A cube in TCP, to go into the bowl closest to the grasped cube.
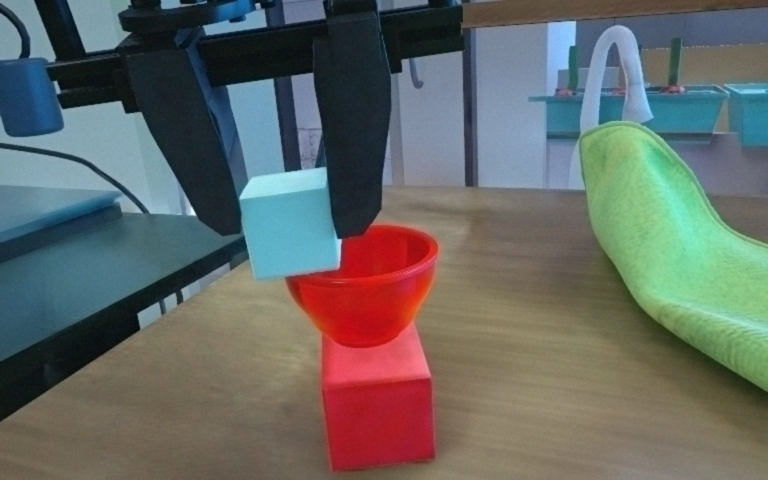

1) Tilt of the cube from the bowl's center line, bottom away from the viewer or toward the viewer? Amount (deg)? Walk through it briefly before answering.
If it were straight, the cube would be seen about 69° from end-on
It's seen about 69° from end-on
Its top leans 69 - 69 = 0°
=> 0°
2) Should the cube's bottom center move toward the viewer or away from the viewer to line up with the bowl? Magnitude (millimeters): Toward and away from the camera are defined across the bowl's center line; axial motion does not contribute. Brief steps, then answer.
Bottom at (301, 259), bowl at (358, 249)
Gap along the axis ≈ 0.9 mm
Pushed straight in, it lands at (301, 262)
Its miss has a component of 7.0 px toward the viewer
Scale that way ≈ 1.21 px/mm
Offset = 7.0 / 1.21 = 5.8 mm
=> away, 5.8 mm
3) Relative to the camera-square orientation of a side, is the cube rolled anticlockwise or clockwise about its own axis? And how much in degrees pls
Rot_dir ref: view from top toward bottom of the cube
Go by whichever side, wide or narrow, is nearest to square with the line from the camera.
clockwise, 9°
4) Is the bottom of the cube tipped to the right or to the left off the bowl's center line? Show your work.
Bottom at (301, 259)
20 mm back along its center line: (288, 192)
If it were straight, that would be at (292, 191)
The difference has a component of 4.5 px to the left
At about 3.7 px/mm, that's 4.5 / 3.7 = 1.2 mm
Its top leans asin(1.2 / 20) = 3° that way, so its bottom points to the right
=> right
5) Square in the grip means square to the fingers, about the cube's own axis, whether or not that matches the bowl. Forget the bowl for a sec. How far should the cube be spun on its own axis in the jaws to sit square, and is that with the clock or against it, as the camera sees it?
3 degrees against the clock
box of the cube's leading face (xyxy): [254, 240, 342, 282]
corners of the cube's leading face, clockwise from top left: (266, 250), (342, 240), (340, 270), (254, 282)
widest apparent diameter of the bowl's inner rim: 144 px
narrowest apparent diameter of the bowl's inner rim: 50 px
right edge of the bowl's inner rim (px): (429, 242)
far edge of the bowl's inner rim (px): (353, 227)
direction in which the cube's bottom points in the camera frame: [0.13, 0.93, 0.34]
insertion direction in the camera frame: [0.07, 0.94, 0.33]
